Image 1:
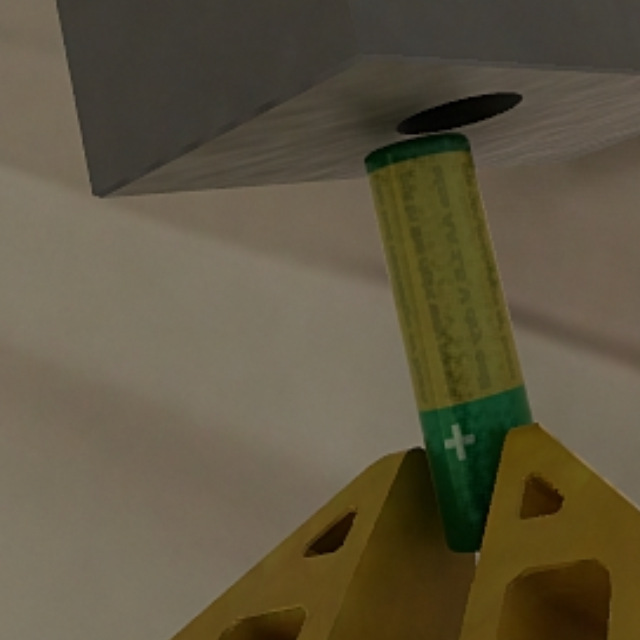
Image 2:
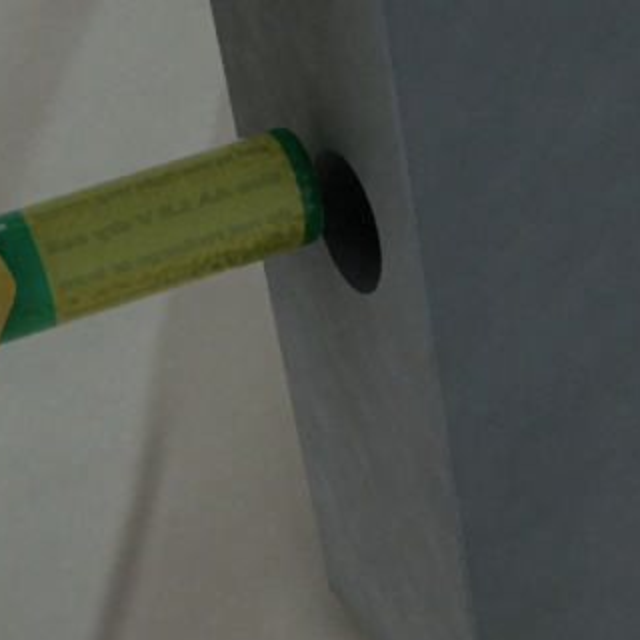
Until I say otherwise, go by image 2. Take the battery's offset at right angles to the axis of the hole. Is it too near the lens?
No
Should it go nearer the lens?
Yes
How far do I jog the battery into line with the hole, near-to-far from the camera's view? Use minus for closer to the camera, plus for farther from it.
-3.2 mm
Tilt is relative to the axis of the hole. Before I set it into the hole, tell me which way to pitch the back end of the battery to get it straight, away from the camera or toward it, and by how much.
Toward the camera by 2°
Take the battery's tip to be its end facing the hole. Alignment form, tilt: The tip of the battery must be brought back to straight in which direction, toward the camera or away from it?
The tip must be brought back 2° away from the camera.
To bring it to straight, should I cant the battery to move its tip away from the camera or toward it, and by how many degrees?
Tip away from the camera, 2°
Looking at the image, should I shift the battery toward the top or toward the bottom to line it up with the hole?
Shift it toward the bottom of the image.
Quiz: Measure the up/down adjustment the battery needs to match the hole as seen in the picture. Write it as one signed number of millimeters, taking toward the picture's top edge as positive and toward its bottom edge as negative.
-5.7 mm
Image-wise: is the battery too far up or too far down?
Too far up
